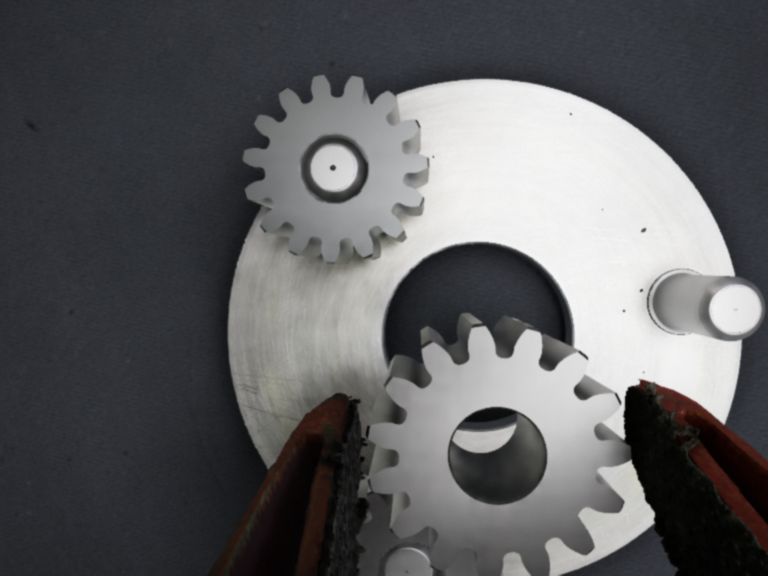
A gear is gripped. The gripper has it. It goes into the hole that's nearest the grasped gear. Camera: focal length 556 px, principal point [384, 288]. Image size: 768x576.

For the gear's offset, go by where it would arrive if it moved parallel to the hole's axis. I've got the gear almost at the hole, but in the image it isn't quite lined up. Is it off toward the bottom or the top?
bottom

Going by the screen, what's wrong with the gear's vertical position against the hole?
It's low

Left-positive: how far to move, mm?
-3.1 mm

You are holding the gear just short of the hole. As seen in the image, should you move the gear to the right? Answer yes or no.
Yes

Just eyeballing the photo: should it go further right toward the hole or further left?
It should go further right.
